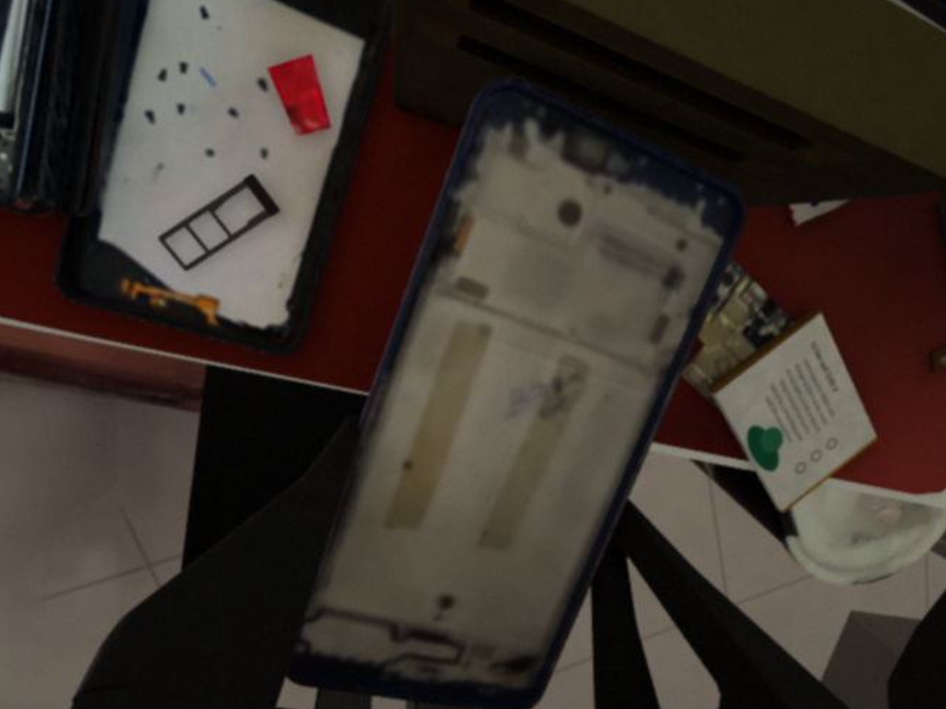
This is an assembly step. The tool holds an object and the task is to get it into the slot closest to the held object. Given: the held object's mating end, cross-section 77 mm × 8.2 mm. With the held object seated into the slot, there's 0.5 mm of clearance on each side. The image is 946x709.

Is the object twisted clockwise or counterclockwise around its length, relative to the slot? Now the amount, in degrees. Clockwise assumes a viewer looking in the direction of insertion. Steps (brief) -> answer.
Across its leading end, its midline runs from (503, 72) to (739, 191)
Matched to the slot, that would run from (502, 73) to (740, 191)
So it's rolled about 1° clockwise
=> clockwise, 1 deg
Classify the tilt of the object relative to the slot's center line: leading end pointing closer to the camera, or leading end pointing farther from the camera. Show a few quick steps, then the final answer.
If it were straight, the object would be seen about 73° from end-on
It's seen about 71° from end-on
Its back end leans 73 - 71 = 2° closer to the camera, so its leading end points farther from the camera
=> farther
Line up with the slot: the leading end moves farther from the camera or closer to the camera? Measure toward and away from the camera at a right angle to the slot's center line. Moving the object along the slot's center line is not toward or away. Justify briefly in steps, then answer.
Leading end at (629, 136), slot at (611, 105)
Gap along the axis ≈ 4.9 mm
Pushed straight in, it lands at (636, 116)
Its miss has a component of 3.5 px farther from the camera
Scale that way ≈ 1.48 px/mm
Offset = 3.5 / 1.48 = 2.4 mm
=> closer
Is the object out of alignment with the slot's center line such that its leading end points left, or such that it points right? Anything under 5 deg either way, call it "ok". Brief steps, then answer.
Leading end at (629, 136)
50 mm back along its center line: (555, 325)
If it were straight, that would be at (565, 328)
The difference has a component of 10.5 px left
At about 3.86 px/mm, that's 10.5 / 3.86 = 2.7 mm
Its back end leans asin(2.7 / 50) = 3° that way, so its leading end points right
=> ok
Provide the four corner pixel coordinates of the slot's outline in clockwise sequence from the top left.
(460, 32), (754, 158), (732, 163), (455, 47)
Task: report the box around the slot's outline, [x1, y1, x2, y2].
[455, 32, 754, 163]
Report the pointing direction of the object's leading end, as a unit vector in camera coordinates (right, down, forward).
[0.36, -0.93, -0.12]
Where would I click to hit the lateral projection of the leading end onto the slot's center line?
(604, 126)
